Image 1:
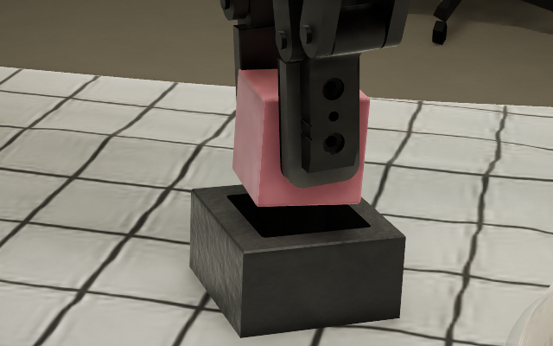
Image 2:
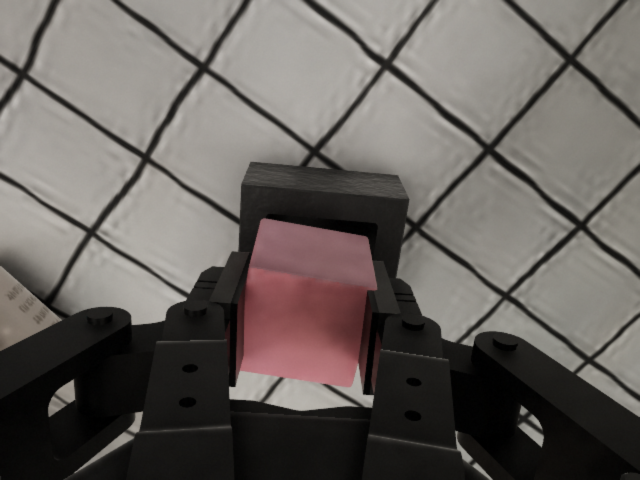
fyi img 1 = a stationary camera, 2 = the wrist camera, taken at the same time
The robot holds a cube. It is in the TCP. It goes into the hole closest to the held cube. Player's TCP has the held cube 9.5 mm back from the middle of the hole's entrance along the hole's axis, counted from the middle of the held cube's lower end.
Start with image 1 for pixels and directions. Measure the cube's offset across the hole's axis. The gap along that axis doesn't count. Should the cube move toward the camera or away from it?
away

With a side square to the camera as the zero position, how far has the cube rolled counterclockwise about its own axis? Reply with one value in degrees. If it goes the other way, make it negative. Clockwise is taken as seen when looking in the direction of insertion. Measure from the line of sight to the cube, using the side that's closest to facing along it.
17

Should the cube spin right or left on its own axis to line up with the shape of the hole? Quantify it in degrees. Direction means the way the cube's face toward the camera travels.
Right, 5°

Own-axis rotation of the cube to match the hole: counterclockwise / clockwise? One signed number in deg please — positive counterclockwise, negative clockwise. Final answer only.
5

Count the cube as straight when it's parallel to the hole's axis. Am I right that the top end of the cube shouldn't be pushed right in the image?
Yes

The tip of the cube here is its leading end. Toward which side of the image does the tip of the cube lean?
Left
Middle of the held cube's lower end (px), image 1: (294, 186)
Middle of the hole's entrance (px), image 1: (297, 210)
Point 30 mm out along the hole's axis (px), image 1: (301, 117)
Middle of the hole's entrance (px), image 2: (317, 267)
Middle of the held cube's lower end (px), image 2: (306, 272)
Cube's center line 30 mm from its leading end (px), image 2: (303, 326)
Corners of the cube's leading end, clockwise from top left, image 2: (261, 216), (368, 235), (346, 323), (246, 306)
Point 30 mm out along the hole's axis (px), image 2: (317, 314)
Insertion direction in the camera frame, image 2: [-0.01, -0.39, 0.92]
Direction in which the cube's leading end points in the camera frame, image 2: [0.00, -0.42, 0.91]
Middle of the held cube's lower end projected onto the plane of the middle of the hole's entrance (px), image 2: (306, 259)
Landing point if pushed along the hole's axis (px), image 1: (293, 216)

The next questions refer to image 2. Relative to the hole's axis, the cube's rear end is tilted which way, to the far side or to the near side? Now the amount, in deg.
Far side, 2°

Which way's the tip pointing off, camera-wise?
Toward the camera.
